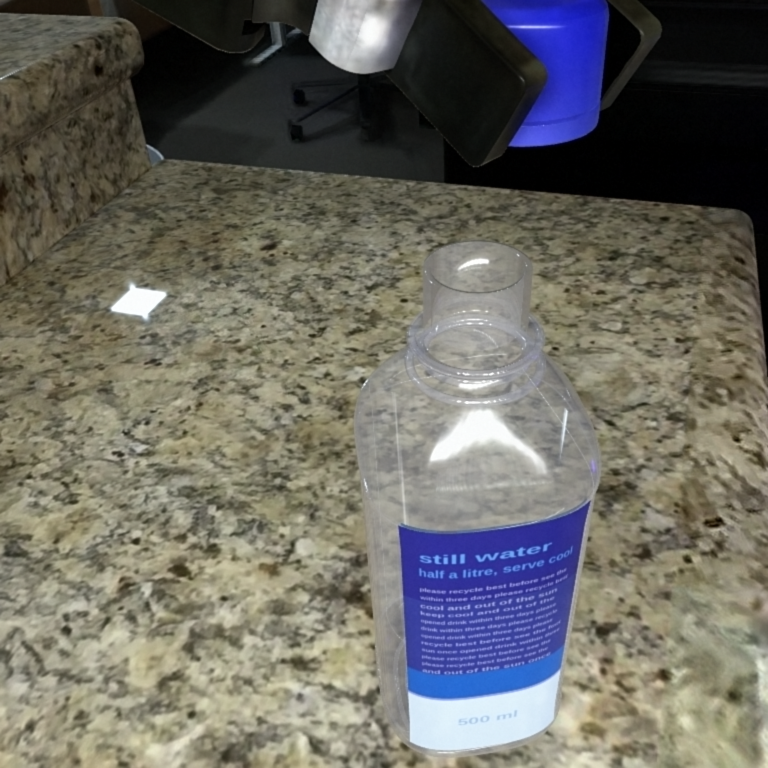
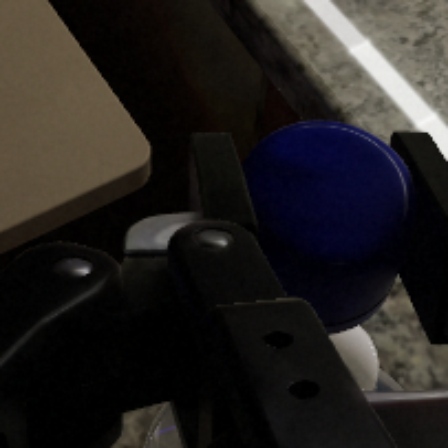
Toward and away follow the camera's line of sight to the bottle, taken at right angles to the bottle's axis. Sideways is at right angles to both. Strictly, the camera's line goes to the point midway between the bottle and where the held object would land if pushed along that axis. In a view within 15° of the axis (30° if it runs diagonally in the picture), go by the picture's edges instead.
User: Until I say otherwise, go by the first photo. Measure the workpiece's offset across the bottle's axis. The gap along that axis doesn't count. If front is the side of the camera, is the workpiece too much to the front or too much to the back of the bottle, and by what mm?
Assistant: Too much to the back, 1.7 mm.

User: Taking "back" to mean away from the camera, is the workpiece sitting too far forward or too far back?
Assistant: too far back

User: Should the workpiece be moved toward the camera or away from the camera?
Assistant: toward the camera

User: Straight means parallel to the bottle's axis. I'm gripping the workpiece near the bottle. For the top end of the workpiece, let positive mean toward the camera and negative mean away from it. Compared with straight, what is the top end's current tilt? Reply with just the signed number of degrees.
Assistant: -2

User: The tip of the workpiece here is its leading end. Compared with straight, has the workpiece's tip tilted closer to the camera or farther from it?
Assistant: Closer to the camera.

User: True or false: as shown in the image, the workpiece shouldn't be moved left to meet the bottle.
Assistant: False

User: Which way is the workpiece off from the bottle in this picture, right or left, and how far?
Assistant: Right, 7.7 mm

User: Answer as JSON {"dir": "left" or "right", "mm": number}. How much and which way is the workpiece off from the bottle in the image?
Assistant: {"dir": "right", "mm": 7.7}
